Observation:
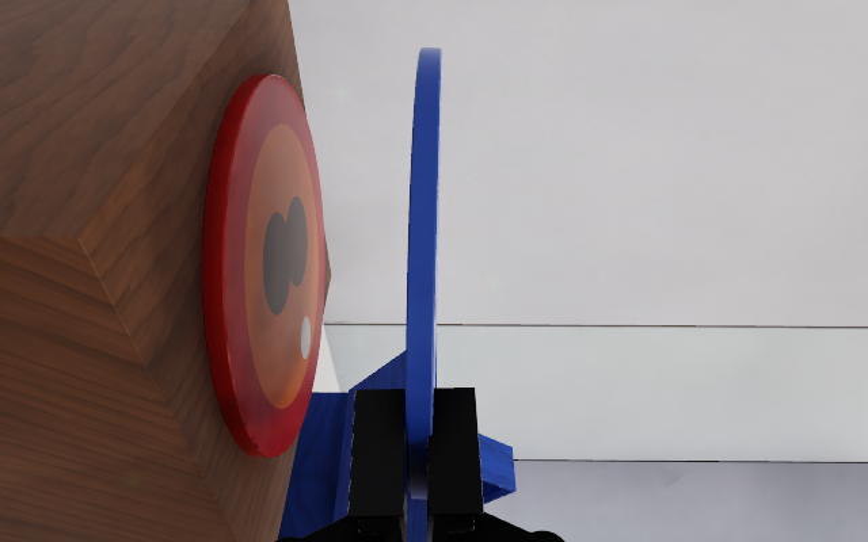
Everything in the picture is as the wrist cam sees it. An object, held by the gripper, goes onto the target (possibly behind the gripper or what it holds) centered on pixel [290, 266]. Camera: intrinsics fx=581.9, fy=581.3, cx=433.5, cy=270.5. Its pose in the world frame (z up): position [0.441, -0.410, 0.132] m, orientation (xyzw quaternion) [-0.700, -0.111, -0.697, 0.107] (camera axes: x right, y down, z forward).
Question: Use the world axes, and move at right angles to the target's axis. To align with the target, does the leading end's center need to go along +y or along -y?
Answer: +y

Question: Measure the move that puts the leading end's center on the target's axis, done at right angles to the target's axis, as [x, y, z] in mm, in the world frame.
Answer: [18.5, 7.3, 0.0]

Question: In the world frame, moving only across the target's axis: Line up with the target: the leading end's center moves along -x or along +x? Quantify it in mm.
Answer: 18.5 mm +x

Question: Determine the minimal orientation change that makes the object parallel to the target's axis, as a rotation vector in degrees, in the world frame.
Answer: [-1, 0, 0]

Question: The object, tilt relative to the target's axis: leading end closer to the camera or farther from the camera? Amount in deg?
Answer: 0°

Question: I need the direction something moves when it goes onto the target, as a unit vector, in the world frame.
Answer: [0.00, 0.00, -1.00]

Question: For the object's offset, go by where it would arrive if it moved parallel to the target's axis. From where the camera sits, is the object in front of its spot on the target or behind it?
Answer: in front

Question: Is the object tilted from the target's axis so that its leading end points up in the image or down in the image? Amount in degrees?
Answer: 1° up

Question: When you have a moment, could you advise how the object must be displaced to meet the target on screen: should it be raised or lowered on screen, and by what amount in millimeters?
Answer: Raised, 1.3 mm

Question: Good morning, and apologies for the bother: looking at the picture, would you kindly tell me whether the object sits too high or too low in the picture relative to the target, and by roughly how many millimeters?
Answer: Too low, by 1.3 mm

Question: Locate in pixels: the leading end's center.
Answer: [418, 272]

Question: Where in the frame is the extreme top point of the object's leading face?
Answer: [423, 62]

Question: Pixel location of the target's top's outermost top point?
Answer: [291, 83]

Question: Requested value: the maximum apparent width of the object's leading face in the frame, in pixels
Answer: 448

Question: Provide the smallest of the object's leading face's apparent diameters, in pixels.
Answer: 18

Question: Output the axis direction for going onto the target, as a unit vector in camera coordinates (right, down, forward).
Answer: [-1.00, -0.01, 0.00]

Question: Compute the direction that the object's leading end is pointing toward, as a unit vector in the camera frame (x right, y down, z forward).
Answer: [-1.00, -0.02, 0.01]

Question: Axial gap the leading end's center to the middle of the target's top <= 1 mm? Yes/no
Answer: No

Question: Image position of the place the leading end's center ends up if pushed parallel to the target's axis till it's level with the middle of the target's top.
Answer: [267, 271]

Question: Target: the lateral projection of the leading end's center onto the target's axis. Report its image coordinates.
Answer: [421, 267]
